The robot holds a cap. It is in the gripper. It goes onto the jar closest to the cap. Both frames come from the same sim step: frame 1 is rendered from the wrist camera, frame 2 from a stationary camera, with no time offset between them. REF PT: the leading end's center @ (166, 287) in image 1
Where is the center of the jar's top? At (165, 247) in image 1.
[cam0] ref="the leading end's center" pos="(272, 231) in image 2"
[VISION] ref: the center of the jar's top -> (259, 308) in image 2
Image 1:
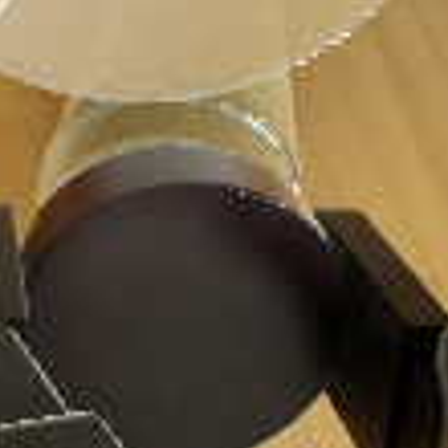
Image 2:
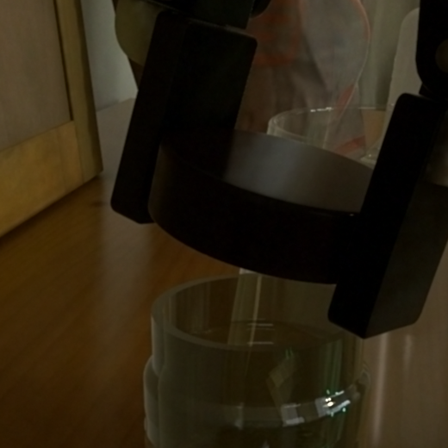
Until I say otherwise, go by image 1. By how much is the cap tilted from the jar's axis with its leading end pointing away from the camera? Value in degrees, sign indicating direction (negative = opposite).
5
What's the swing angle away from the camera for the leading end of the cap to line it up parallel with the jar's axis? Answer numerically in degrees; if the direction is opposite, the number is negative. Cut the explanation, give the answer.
-5
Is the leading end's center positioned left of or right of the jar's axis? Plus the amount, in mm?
right, 1 mm
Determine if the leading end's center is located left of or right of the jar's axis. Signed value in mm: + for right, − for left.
1
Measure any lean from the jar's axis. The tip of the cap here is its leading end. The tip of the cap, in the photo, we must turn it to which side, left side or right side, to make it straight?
right
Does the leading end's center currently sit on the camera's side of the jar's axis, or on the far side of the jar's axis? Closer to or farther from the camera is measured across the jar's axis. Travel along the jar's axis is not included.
camera's side
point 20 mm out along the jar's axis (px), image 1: (159, 329)
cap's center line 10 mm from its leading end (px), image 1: (178, 327)
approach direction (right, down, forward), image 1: [0.17, -0.49, 0.85]
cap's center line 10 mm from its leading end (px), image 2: (285, 177)
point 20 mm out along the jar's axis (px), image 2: (261, 199)
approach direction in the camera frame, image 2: [-0.04, 0.94, 0.34]
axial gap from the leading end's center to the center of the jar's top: 14 mm
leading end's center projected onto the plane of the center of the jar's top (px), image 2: (270, 304)
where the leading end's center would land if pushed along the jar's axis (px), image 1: (170, 232)
